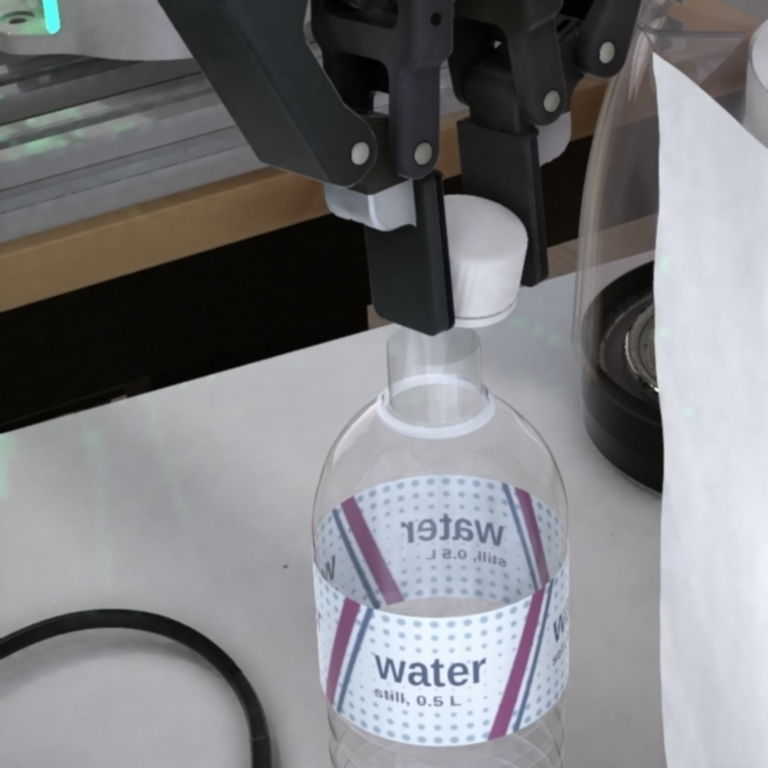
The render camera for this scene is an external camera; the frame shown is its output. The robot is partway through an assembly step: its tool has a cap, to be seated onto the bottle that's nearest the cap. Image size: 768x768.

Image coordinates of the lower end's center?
(457, 290)

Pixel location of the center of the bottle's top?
(433, 342)

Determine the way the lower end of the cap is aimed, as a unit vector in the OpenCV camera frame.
[-0.13, 0.76, 0.63]

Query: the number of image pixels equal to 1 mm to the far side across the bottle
2.1

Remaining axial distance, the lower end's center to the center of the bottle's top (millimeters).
15 mm

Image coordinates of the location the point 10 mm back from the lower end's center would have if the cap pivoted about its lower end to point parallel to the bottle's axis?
(456, 251)

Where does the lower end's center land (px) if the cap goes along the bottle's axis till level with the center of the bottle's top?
(459, 347)

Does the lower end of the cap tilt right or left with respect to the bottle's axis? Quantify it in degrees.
10° left

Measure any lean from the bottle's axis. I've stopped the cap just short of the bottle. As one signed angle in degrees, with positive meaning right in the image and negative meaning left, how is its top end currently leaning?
10°

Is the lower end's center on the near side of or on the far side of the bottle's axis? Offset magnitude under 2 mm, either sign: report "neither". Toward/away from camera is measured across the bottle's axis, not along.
Near side

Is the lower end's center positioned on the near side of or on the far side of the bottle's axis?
Near side

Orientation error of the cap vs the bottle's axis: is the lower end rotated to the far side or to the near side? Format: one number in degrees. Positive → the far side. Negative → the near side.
10

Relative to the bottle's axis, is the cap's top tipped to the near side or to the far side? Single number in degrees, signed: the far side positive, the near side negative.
-10

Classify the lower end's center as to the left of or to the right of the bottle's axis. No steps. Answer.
Right

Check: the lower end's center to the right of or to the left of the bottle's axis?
Right
